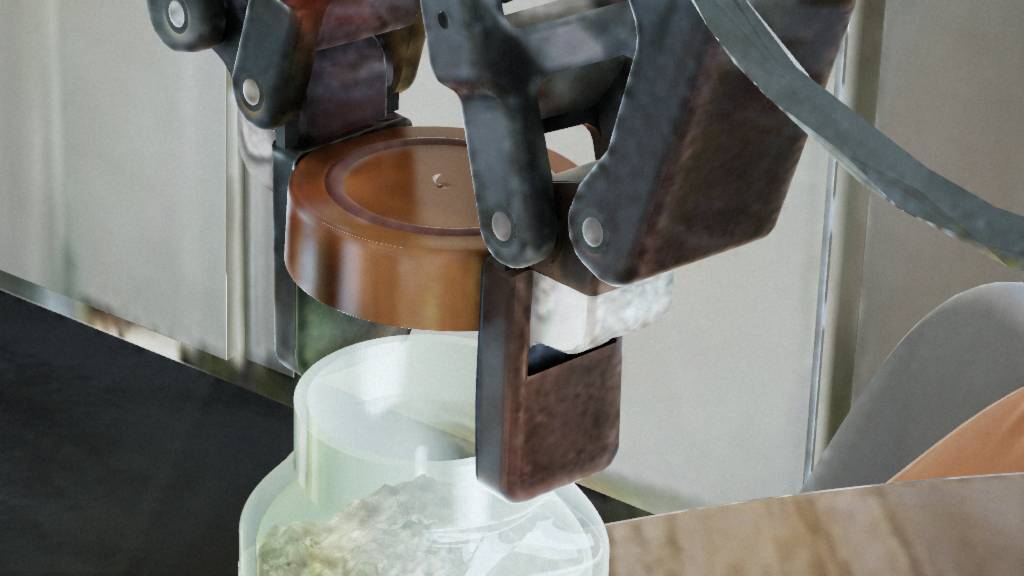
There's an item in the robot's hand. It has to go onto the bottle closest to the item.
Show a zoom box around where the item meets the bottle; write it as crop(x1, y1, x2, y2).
crop(220, 60, 730, 570)
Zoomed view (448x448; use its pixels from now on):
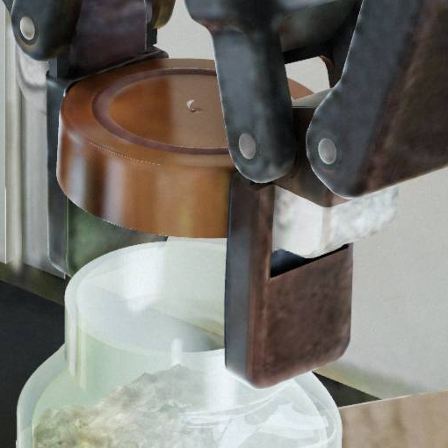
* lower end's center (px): [193, 178]
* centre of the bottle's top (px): [181, 298]
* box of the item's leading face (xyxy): [56, 122, 329, 239]
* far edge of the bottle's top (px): [182, 240]
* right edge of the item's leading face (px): [332, 185]
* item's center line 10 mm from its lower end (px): [196, 122]
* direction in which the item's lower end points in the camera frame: [-0.06, 0.90, 0.42]
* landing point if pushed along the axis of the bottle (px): [191, 288]
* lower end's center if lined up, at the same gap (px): [183, 188]

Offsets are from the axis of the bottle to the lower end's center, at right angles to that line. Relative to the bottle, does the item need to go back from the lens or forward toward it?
Forward toward the lens, 3.4 mm.

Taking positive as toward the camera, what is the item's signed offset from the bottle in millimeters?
-3.4 mm

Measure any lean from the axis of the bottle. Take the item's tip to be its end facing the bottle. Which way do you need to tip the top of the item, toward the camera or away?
toward

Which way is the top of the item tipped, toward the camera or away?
away
